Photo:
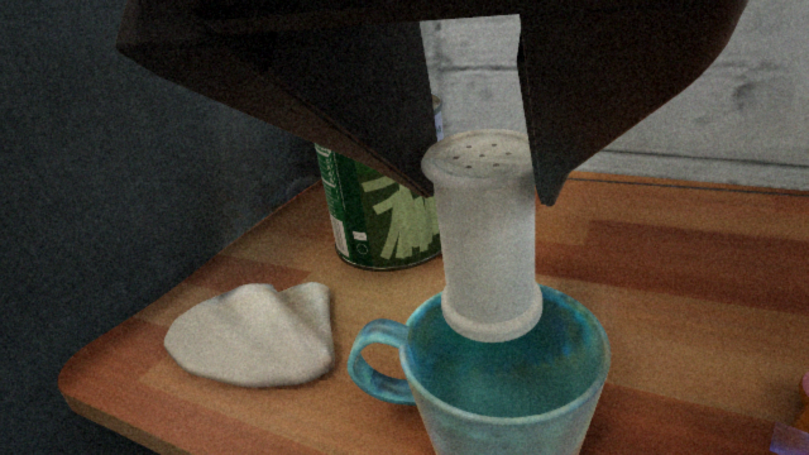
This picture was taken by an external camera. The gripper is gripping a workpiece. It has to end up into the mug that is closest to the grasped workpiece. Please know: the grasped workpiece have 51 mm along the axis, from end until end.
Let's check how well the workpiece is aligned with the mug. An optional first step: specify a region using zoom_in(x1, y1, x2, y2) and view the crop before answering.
zoom_in(280, 25, 710, 455)
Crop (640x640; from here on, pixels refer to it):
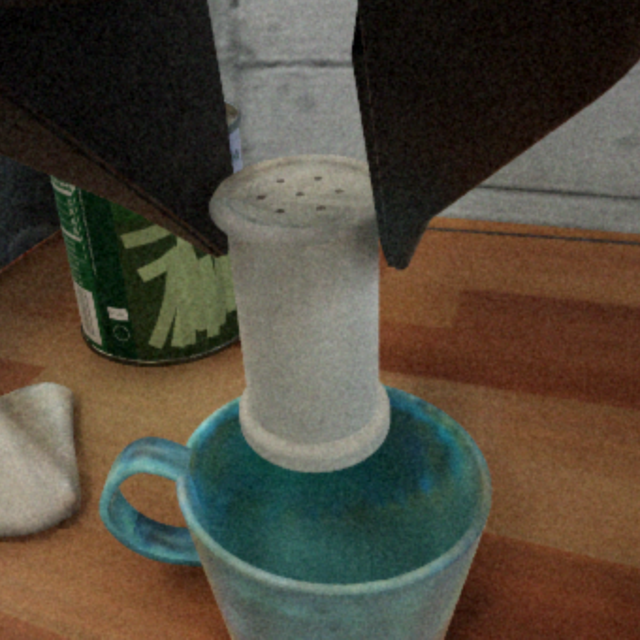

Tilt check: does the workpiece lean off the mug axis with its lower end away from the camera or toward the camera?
Away

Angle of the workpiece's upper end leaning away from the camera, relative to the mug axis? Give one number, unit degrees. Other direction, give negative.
-5

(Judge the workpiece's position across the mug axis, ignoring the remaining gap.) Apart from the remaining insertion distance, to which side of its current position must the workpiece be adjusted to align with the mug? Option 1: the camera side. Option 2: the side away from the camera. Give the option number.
1

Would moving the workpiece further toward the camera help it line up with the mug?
Yes

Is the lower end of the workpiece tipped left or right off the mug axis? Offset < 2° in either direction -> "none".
none
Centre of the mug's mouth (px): (327, 464)
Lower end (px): (313, 419)
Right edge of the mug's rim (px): (478, 465)
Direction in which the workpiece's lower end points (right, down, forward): [0.14, 0.82, 0.55]
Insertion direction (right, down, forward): [0.12, 0.87, 0.48]
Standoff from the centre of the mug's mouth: 3.8 mm
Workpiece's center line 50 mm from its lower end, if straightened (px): (304, 184)
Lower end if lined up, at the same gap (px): (326, 449)
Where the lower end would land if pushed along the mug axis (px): (314, 434)
